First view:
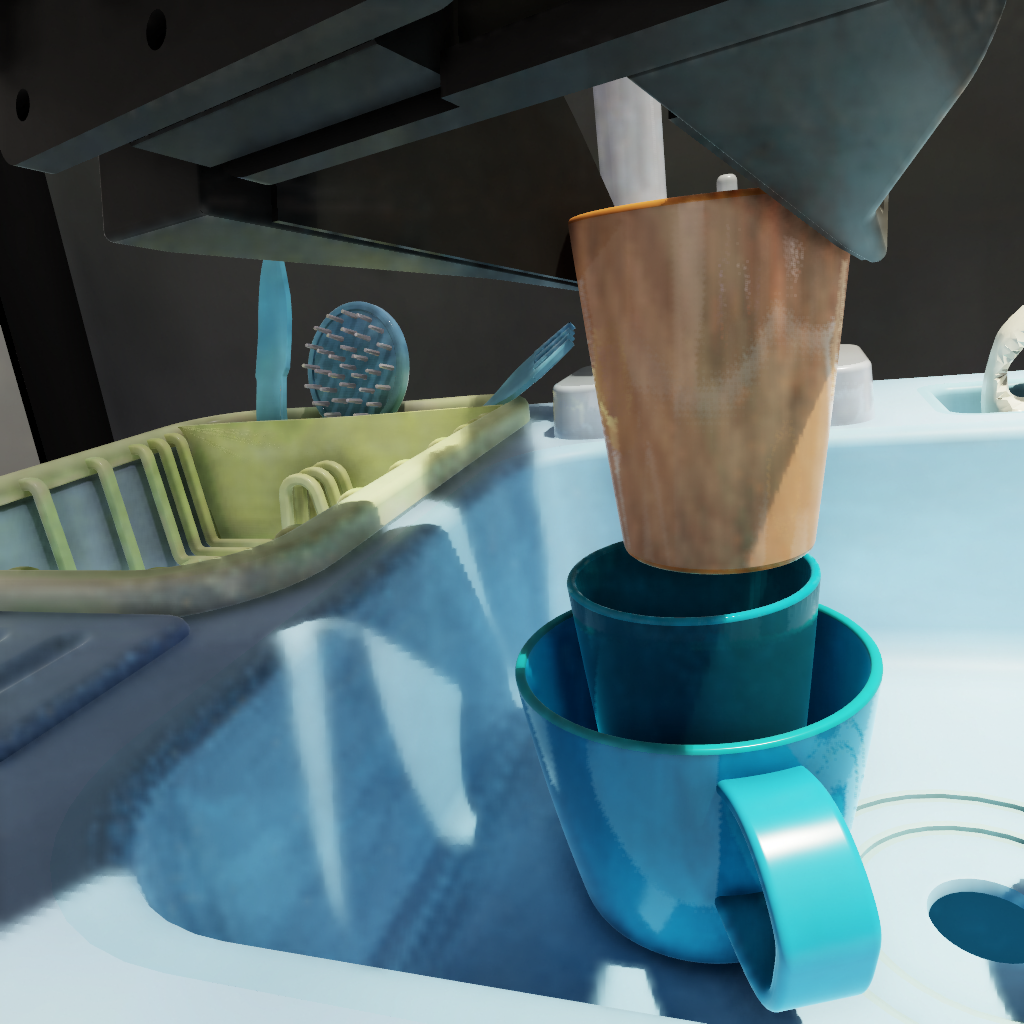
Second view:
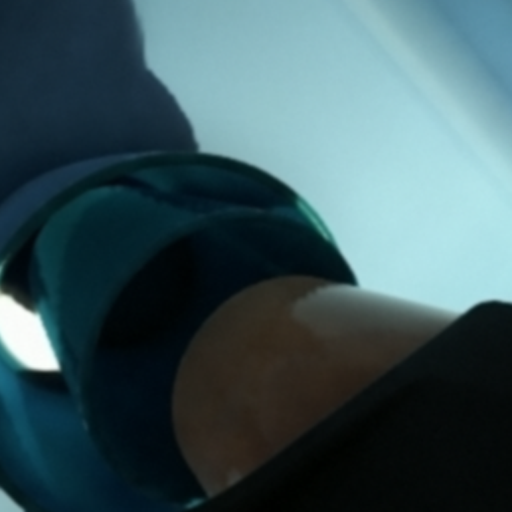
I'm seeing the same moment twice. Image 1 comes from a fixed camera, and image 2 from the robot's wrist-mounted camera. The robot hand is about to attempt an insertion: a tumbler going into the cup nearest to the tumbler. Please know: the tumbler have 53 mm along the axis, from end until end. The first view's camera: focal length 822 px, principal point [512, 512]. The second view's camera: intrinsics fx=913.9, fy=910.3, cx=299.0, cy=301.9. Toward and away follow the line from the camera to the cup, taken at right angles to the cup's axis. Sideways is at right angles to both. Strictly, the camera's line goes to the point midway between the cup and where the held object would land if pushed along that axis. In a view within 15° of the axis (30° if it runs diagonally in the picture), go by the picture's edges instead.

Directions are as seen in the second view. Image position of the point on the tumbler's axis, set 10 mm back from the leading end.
[318, 415]

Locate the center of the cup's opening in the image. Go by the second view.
[236, 365]

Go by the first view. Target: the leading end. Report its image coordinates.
[717, 544]

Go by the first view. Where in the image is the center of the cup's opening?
[689, 569]

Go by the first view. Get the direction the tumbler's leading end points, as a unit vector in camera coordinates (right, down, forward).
[0.10, 0.96, 0.26]

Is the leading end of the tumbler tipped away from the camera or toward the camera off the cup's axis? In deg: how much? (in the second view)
Toward, 1°

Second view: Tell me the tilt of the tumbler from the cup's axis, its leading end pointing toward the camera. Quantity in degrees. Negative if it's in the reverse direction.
1

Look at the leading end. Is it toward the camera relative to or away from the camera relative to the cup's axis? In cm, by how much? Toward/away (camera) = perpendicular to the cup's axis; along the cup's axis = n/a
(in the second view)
Away, 0.46 cm

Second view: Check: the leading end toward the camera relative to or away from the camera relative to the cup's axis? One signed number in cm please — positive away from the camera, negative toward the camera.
0.46

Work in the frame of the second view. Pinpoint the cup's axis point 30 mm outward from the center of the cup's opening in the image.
[358, 462]

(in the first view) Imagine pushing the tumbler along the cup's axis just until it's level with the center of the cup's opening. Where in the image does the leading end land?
[718, 566]

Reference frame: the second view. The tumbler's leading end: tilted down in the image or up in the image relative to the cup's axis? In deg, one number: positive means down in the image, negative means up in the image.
1

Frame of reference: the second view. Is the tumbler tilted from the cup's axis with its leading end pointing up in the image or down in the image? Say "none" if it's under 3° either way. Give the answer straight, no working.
none

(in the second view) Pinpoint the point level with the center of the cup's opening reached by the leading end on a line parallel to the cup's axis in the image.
[265, 376]

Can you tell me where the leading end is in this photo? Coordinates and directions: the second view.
[278, 386]

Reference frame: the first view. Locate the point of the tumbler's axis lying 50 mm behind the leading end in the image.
[707, 223]

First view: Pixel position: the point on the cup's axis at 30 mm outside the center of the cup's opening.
[678, 389]
